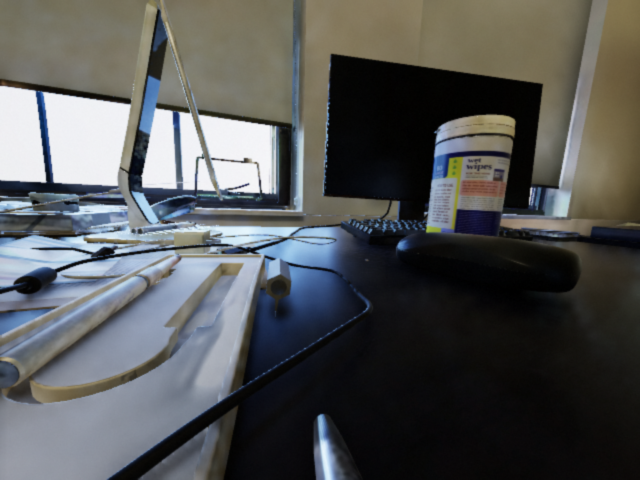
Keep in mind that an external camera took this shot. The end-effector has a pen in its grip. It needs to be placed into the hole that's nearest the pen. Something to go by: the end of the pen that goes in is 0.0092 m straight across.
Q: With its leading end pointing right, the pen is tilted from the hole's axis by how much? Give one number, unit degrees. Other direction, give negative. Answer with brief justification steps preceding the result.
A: Leading end at (322, 422)
10 mm back along its center line: (335, 469)
If it were straight, that would be at (332, 472)
The difference has a component of 2.7 px right
At about 5.55 px/mm, that's 2.7 / 5.55 = 0.5 mm
Its rear end leans asin(0.5 / 10) = 3° that way, so its leading end points left
Final answer: -3

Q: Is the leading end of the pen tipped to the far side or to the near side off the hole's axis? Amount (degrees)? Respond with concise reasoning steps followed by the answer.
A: Leading end at (322, 422)
10 mm back along its center line: (335, 469)
If it were straight, that would be at (332, 472)
The difference has a component of 1.8 px to the near side
At about 4.51 px/mm, that's 1.8 / 4.51 = 0.4 mm
Its rear end leans asin(0.4 / 10) = 2° that way, so its leading end points to the far side
Final answer: 2° to the far side

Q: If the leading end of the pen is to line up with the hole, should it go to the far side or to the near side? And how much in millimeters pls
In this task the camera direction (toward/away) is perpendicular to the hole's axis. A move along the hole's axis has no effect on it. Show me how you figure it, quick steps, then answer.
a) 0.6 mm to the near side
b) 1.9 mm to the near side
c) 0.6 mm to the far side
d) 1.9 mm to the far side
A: Leading end at (322, 422), hole at (278, 287)
Gap along the axis ≈ 95.4 mm
Pushed straight in, it lands at (293, 282)
Its miss has a component of 2.9 px to the near side
Scale that way ≈ 1.54 px/mm
Offset = 2.9 / 1.54 = 1.9 mm
Final answer: d

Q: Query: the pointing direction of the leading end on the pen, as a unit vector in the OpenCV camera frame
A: [-0.22, -0.10, 0.97]

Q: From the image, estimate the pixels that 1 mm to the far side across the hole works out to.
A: 1.5

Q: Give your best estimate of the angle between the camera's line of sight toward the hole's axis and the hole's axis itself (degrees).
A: 20
